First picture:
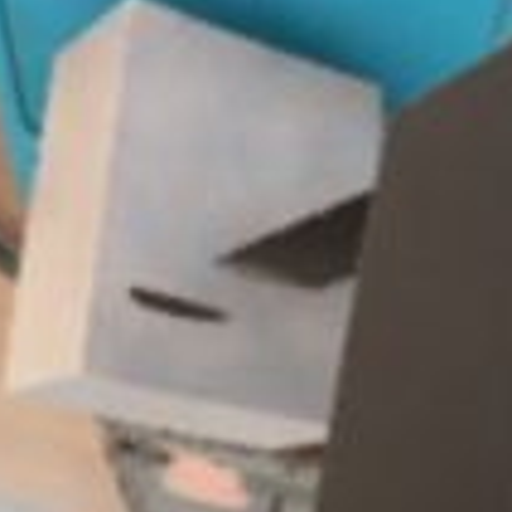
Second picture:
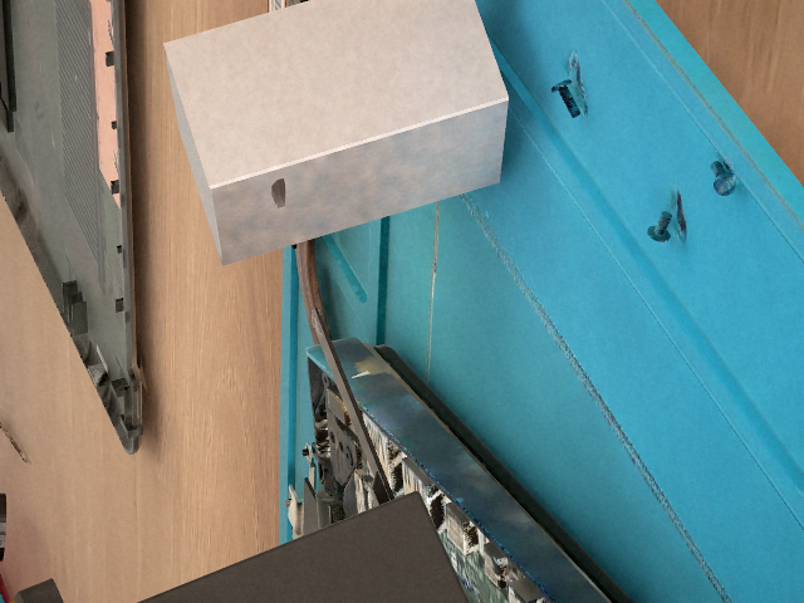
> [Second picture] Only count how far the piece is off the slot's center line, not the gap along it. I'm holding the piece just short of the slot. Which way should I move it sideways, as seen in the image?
Right.

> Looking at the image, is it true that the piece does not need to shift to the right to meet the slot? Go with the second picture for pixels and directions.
No

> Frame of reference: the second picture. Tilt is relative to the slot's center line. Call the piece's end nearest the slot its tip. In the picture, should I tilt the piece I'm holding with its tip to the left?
No

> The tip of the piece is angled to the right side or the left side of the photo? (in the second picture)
It is angled to the left side.

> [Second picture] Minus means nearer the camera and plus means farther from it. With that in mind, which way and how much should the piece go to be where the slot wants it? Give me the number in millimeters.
+1.8 mm

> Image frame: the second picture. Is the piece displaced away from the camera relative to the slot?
No

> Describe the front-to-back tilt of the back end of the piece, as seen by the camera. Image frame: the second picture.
Leaning away from the camera
